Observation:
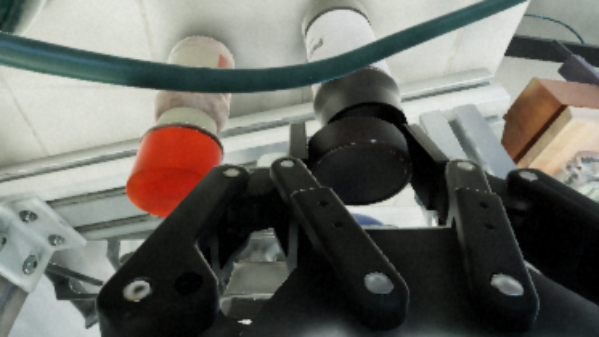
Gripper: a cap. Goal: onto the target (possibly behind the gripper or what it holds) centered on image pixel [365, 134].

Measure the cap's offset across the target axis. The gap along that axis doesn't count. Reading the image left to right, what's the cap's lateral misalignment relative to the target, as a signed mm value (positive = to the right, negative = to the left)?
-6.5 mm
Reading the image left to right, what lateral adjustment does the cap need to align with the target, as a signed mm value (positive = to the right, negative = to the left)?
+6.5 mm
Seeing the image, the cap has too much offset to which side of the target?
The left
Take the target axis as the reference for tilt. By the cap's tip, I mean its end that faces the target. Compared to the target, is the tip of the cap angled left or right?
Right.
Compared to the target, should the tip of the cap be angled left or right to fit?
Left.
